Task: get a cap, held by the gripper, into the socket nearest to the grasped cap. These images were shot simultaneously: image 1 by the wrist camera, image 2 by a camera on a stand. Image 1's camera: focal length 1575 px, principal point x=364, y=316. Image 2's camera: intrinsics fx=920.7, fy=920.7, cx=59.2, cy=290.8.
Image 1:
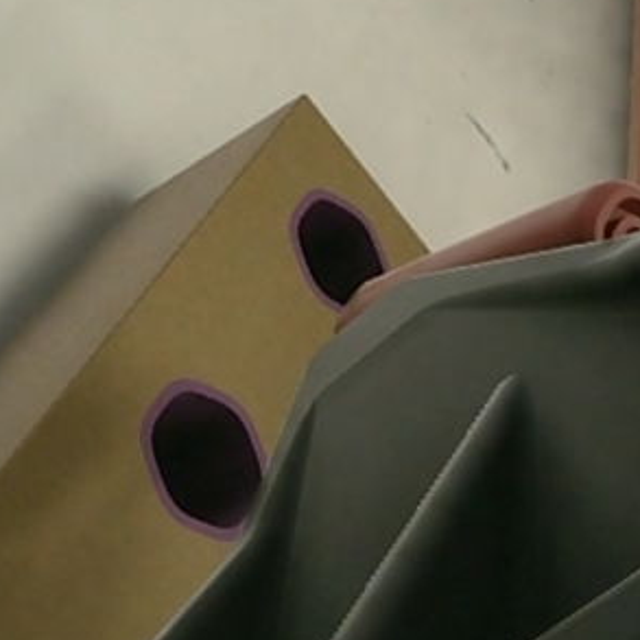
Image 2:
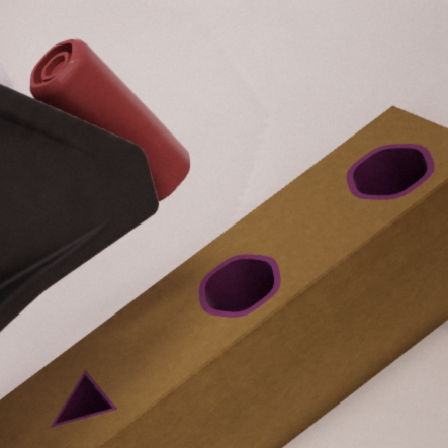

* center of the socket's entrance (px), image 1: x=208, y=459
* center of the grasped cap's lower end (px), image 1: x=392, y=351
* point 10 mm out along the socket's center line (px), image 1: x=276, y=427
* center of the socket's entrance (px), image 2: x=238, y=284
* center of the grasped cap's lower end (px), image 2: x=162, y=177
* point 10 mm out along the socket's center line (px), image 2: x=221, y=249
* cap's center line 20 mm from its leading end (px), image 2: x=93, y=105
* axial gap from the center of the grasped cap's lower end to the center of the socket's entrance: 29 mm
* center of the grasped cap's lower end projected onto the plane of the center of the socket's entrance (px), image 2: x=218, y=286
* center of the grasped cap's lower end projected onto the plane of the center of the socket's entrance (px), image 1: x=175, y=454
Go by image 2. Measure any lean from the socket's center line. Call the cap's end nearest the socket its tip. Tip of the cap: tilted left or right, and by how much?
Right by 14°
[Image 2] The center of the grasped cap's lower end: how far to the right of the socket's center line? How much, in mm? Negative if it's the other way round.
-4
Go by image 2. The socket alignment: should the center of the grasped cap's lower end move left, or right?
right
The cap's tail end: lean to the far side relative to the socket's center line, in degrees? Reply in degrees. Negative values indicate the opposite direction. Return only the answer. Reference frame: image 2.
-1
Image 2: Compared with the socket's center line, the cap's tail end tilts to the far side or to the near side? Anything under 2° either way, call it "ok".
ok
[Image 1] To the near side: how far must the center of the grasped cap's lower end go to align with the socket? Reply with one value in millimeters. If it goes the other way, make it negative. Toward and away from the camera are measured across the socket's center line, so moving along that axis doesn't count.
-4
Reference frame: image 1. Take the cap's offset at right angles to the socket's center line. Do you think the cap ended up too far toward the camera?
Yes
